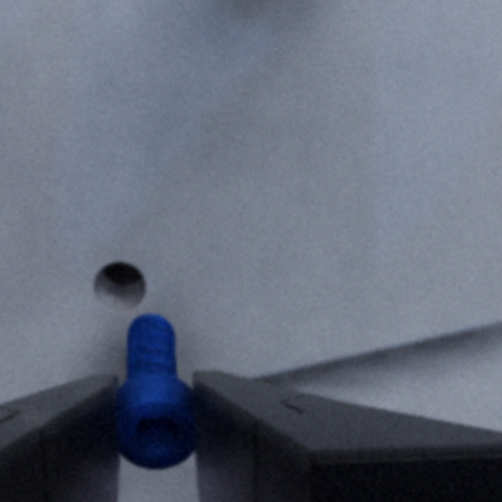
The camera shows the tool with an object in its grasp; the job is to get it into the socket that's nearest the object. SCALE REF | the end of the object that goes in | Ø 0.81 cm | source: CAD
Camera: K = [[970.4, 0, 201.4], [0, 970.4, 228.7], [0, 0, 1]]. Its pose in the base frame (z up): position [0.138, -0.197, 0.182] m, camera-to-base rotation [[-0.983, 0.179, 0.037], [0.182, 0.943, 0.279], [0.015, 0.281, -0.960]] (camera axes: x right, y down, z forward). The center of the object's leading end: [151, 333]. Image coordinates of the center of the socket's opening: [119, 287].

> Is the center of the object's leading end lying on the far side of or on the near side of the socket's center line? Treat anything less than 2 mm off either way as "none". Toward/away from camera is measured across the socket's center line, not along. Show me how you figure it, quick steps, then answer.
Leading end at [151, 333], socket at [119, 287]
Gap along the axis ≈ 8.4 mm
Pushed straight in, it lands at [152, 314]
Its miss has a component of 22.5 px to the far side
Scale that way ≈ 5.31 px/mm
Offset = 22.5 / 5.31 = 4.2 mm
So: far side

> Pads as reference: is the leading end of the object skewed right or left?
left

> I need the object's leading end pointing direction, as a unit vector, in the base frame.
[0.03, -0.18, -0.98]

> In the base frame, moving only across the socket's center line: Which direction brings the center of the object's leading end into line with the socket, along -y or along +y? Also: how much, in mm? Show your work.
Move right ≈ -6.5 mm, along [-0.94, 0.33, 0.00]
Move to the far side ≈ -4.2 mm, along [0.33, 0.94, 0.00]
y: -6.5 × 0.33 + -4.2 × 0.94 = -6.1 mm
So: 6.1 mm -y

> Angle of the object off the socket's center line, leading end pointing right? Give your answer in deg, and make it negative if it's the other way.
-5

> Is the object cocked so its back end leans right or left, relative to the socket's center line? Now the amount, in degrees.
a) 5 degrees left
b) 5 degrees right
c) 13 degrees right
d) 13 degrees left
b

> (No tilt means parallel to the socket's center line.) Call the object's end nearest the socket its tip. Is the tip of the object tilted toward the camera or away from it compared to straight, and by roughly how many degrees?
Toward the camera, 9°

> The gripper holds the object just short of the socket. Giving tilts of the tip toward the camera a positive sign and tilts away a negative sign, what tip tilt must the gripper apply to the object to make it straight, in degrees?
-9°

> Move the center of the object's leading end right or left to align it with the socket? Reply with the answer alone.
left

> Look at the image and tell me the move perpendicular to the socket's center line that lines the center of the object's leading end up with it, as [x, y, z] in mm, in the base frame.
[4.8, -6.2, 0.0]

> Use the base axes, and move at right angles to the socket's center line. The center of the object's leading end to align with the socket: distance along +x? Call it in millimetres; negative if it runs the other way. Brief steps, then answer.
Move right ≈ -6.5 mm, along [-0.94, 0.33, 0.00]
Move to the far side ≈ -4.2 mm, along [0.33, 0.94, 0.00]
x: -6.5 × -0.94 + -4.2 × 0.33 = 4.7 mm
So: 4.7

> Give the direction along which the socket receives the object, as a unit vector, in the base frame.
[0.00, 0.00, -1.00]

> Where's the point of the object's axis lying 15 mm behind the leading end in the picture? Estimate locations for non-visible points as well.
[154, 384]
